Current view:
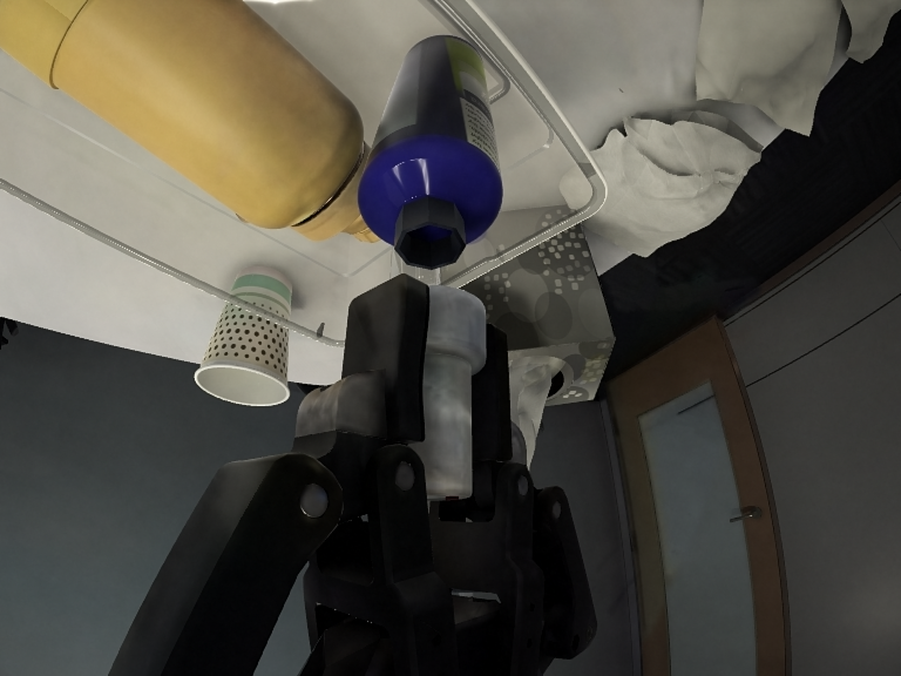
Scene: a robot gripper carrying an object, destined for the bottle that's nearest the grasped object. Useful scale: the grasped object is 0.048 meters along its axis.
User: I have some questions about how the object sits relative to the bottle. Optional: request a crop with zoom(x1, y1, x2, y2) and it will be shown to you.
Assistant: zoom(230, 120, 740, 630)
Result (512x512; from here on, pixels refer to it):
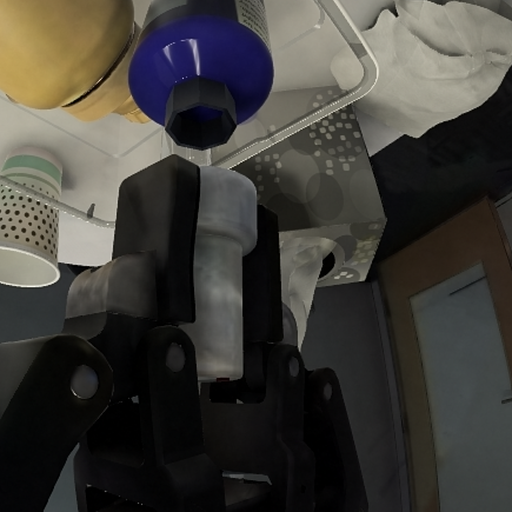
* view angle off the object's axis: 60 deg
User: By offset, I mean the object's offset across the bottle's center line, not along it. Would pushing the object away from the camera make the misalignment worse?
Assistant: No
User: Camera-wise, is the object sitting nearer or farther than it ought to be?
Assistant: nearer
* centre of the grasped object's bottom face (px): (203, 194)
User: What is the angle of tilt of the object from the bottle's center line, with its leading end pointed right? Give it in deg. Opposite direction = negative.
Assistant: 1
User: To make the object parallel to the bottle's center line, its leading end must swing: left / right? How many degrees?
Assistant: left, 1 deg
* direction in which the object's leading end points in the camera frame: [-0.03, -0.90, 0.44]
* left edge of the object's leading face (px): (151, 195)
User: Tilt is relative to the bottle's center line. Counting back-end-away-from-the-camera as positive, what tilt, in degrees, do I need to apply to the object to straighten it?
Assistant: -4 degrees
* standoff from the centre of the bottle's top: 28.6 mm
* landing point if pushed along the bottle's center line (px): (201, 116)
